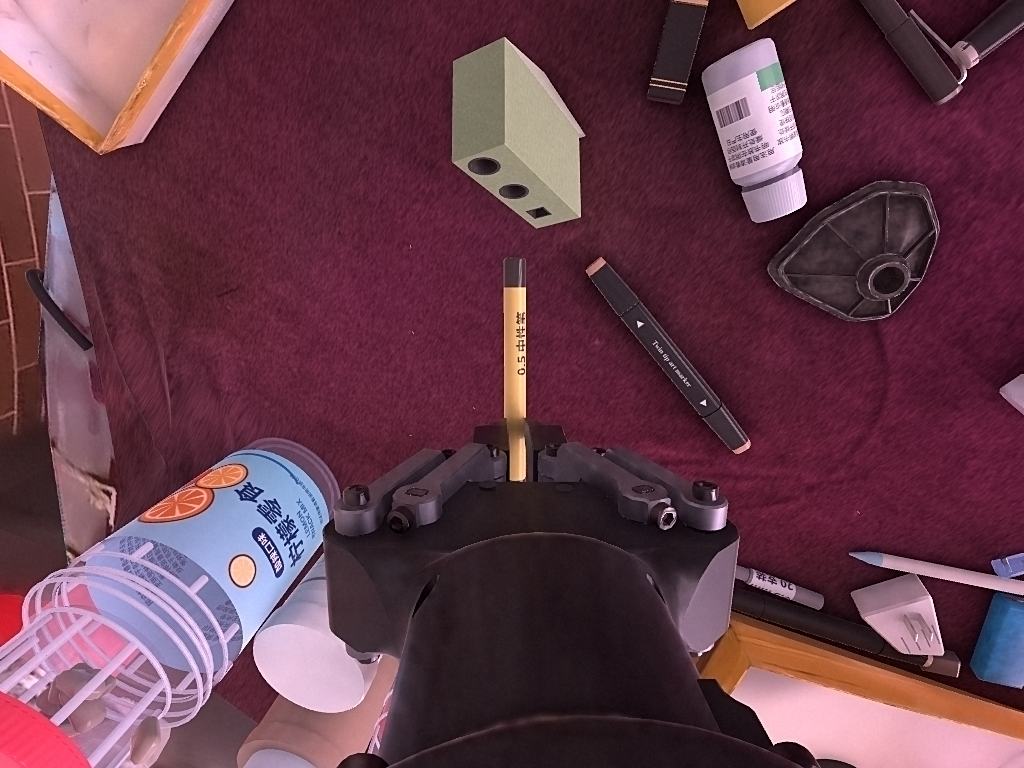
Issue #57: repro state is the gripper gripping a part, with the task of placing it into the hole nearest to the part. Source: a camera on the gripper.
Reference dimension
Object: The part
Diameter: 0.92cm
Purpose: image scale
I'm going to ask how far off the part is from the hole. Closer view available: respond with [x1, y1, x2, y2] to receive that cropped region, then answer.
[390, 140, 650, 400]
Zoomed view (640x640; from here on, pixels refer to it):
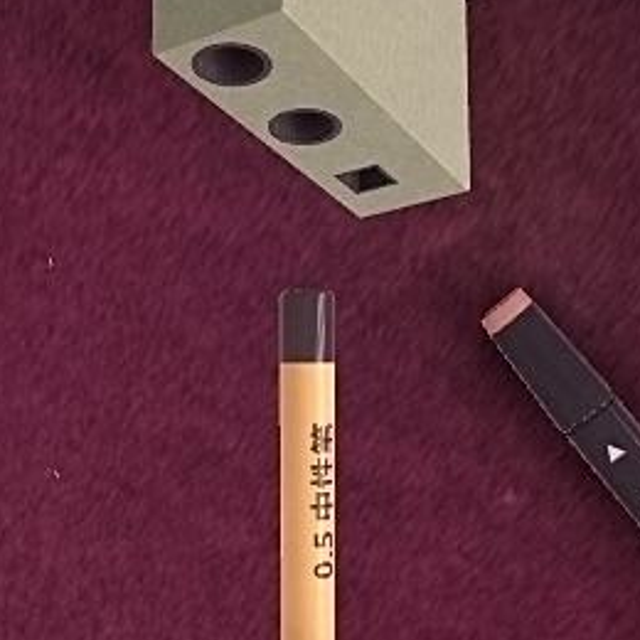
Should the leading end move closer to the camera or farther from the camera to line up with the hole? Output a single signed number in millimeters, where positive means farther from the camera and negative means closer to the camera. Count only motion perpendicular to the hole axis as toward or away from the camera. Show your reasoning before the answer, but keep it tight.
Leading end at (307, 290), hole at (305, 127)
Gap along the axis ≈ 31.9 mm
Pushed straight in, it lands at (306, 110)
Its miss has a component of 16.6 px closer to the camera
Scale that way ≈ 2.94 px/mm
Offset = 16.6 / 2.94 = 5.6 mm
=> +5.6
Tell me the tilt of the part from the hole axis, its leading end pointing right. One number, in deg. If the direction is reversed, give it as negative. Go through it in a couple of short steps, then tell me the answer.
Leading end at (307, 290)
50 mm back along its center line: (307, 586)
If it were straight, that would be at (308, 586)
The difference has a component of 1.2 px left
At about 5.99 px/mm, that's 1.2 / 5.99 = 0.2 mm
Its tail end leans asin(0.2 / 50) = 0° that way
=> 0
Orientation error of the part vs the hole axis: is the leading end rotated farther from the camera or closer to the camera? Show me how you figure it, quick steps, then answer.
If it were straight, the part would be seen about 68° from end-on
It's seen about 87° from end-on
Its tail end leans 87 - 68 = 19° farther from the camera, so its leading end points closer to the camera
=> Closer
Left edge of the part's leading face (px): (279, 290)
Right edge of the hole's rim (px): (334, 127)
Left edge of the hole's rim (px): (275, 127)
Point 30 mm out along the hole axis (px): (305, 292)
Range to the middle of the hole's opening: 24.4 cm
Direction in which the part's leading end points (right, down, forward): [0.00, -0.99, -0.17]
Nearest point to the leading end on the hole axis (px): (305, 302)
